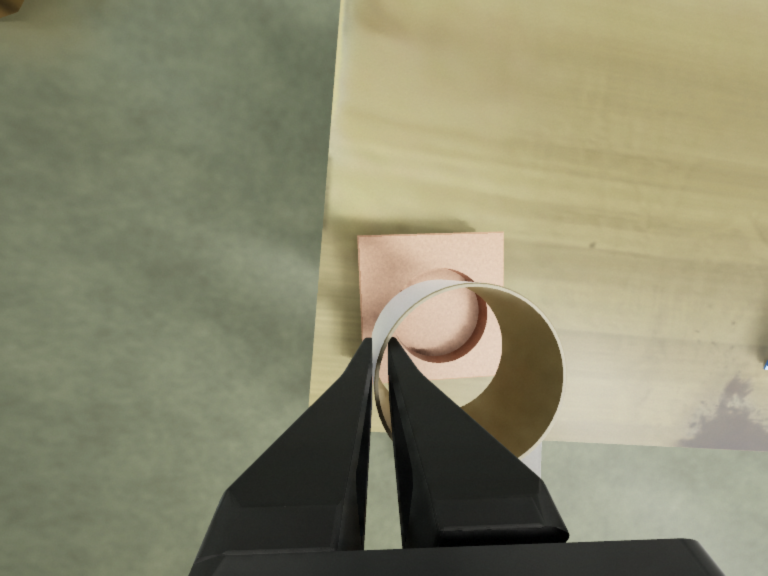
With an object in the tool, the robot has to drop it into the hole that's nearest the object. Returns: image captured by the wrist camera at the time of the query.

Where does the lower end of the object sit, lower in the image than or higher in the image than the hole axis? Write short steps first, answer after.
Leading end at (438, 347), hole at (440, 316)
Gap along the axis ≈ 67.7 mm
Pushed straight in, it lands at (416, 322)
Its miss has a component of 5.9 px down in the image
Scale that way ≈ 1.17 px/mm
Offset = 5.9 / 1.17 = 5.0 mm
=> Lower

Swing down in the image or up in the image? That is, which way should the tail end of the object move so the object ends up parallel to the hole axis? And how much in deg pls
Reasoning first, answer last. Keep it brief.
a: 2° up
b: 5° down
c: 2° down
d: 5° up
Leading end at (438, 347)
30 mm back along its center line: (457, 366)
If it were straight, that would be at (456, 368)
The difference has a component of 1.9 px up in the image
At about 2.07 px/mm, that's 1.9 / 2.07 = 0.9 mm
Its tail end leans asin(0.9 / 30) = 2° that way, so its leading end points down in the image
=> c

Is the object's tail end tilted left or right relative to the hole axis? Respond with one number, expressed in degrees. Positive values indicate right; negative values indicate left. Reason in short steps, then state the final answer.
Leading end at (438, 347)
30 mm back along its center line: (457, 366)
If it were straight, that would be at (456, 368)
The difference has a component of 0.4 px right
At about 2.08 px/mm, that's 0.4 / 2.08 = 0.2 mm
Its tail end leans asin(0.2 / 30) = 0° that way
=> 0
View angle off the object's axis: 23°
